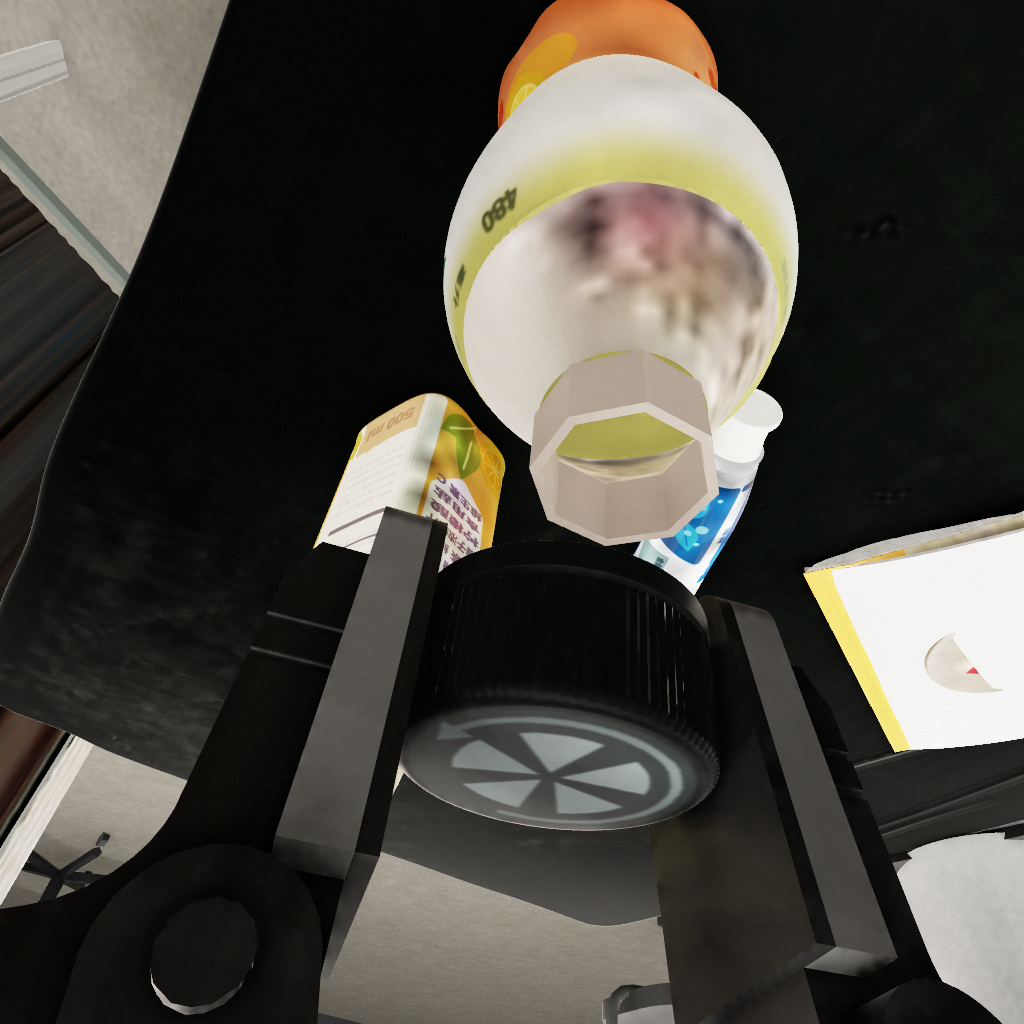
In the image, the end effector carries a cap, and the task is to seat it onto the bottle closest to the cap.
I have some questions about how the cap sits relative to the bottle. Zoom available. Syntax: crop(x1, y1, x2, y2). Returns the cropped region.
crop(300, 190, 880, 770)
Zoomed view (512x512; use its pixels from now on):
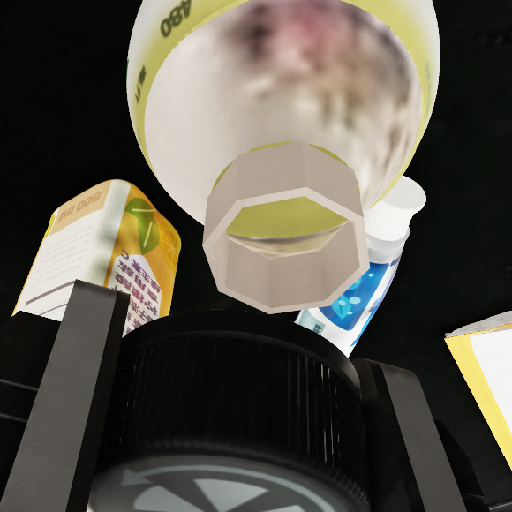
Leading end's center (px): (229, 390)
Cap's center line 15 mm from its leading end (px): (220, 507)
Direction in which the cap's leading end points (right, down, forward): [0.11, -0.73, 0.67]
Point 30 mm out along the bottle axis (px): (294, 423)
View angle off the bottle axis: 41°
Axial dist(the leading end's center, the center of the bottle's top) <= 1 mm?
No
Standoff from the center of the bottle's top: 25.2 mm
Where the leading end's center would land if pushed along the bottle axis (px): (235, 258)
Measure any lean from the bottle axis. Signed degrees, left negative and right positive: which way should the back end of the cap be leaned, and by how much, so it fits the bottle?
+2°
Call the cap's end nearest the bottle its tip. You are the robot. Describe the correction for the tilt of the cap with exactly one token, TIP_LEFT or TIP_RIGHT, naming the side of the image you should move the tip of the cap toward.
TIP_LEFT
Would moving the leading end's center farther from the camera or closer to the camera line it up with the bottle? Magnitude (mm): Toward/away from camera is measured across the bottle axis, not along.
Closer, 0.2 mm
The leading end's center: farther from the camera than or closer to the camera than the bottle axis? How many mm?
Farther, 0.2 mm
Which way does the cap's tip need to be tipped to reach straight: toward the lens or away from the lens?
Away from the lens, by 4°.
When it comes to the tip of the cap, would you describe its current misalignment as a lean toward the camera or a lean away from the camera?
Toward
